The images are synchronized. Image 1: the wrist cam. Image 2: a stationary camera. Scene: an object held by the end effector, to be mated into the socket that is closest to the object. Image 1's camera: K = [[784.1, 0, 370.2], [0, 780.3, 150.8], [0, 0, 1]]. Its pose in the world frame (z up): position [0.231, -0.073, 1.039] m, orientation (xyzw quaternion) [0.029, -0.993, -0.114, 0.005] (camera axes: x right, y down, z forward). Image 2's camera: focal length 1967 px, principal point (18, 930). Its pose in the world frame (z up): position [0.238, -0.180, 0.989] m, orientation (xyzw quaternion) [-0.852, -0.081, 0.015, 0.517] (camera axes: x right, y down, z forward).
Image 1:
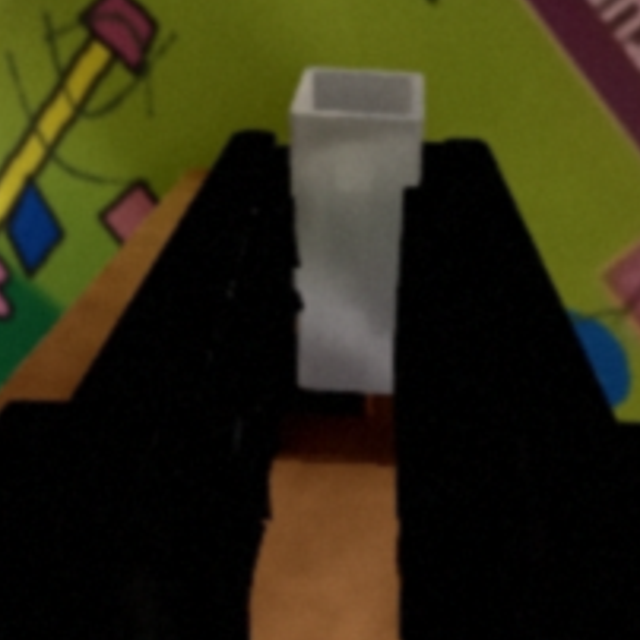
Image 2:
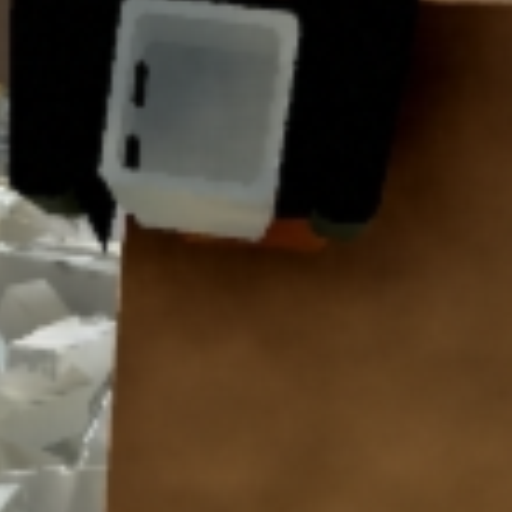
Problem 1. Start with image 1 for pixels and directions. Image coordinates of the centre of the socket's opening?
(314, 383)
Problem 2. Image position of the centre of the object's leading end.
(351, 356)
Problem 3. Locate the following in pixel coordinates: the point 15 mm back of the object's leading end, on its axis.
(356, 215)
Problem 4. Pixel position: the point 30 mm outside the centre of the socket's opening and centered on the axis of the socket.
(330, 58)
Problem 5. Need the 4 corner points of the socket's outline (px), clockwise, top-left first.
(265, 354), (369, 359), (371, 416), (251, 411)
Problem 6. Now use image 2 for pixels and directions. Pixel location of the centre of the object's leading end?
(209, 164)
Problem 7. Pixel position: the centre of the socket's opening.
(258, 167)
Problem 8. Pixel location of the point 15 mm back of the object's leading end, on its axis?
(203, 129)
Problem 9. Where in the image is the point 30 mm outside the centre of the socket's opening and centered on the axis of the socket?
(233, 228)
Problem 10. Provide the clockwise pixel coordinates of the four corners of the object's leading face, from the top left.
(153, 85), (285, 102), (264, 241), (134, 224)
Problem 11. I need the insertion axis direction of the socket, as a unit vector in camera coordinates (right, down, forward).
[0.15, -0.45, 0.88]
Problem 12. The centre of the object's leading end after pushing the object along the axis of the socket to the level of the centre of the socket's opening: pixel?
(212, 159)
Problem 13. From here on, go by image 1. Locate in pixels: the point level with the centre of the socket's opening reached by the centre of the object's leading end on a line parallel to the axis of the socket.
(349, 386)
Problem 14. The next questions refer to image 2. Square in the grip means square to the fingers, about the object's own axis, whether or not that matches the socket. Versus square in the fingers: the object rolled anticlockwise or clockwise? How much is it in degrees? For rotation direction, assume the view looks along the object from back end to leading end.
2° clockwise
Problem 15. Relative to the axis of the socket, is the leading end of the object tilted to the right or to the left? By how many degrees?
2° left
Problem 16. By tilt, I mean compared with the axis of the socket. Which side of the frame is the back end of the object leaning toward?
Right
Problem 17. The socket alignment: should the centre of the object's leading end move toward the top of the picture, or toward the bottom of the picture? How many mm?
0.5 mm down
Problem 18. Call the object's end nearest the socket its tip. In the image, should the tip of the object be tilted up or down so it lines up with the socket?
up
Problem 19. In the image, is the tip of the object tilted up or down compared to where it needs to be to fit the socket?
down
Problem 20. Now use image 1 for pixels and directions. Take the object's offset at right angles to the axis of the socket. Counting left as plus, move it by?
3.2 mm
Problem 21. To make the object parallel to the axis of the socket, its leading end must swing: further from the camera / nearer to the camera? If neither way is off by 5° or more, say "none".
Nearer
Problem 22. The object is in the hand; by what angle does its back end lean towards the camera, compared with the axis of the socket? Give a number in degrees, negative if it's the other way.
13
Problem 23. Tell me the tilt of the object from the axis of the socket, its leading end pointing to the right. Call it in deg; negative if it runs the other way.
1
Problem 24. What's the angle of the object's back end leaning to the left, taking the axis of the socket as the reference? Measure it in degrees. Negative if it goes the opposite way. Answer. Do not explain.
1
